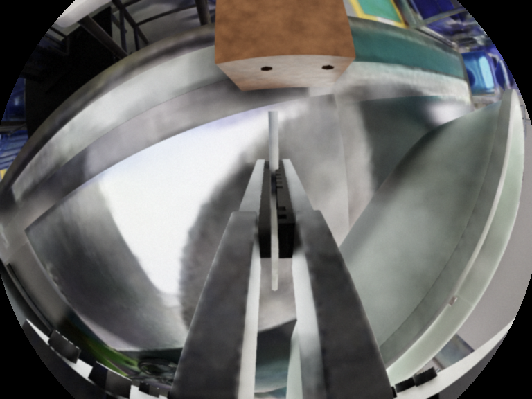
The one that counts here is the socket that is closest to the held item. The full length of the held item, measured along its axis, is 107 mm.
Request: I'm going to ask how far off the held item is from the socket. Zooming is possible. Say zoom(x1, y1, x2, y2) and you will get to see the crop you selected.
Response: zoom(200, 50, 340, 190)
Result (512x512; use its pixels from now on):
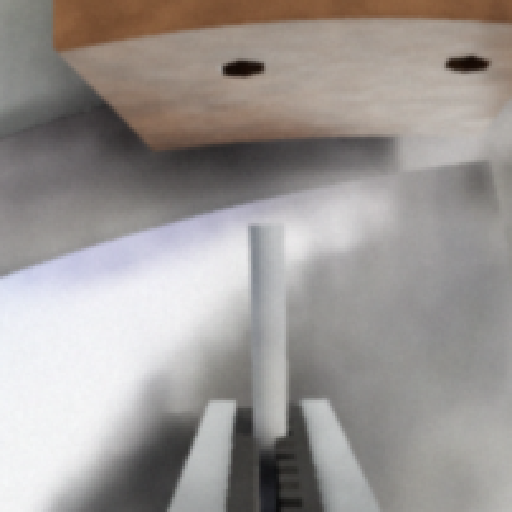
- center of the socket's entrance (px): (242, 68)
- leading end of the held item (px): (266, 224)
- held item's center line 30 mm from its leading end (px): (271, 476)
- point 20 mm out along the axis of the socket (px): (252, 237)
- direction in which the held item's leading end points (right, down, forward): [-0.03, -0.89, -0.45]
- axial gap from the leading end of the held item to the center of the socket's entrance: 18.2 mm
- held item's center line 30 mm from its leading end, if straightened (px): (280, 488)
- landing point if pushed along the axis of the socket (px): (257, 74)

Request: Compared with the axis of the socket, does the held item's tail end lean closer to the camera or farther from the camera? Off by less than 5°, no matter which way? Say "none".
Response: farther

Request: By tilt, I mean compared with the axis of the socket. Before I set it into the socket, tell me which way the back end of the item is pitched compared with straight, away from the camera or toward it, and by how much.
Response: Away from the camera by 10°

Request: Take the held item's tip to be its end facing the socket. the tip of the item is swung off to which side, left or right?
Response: right
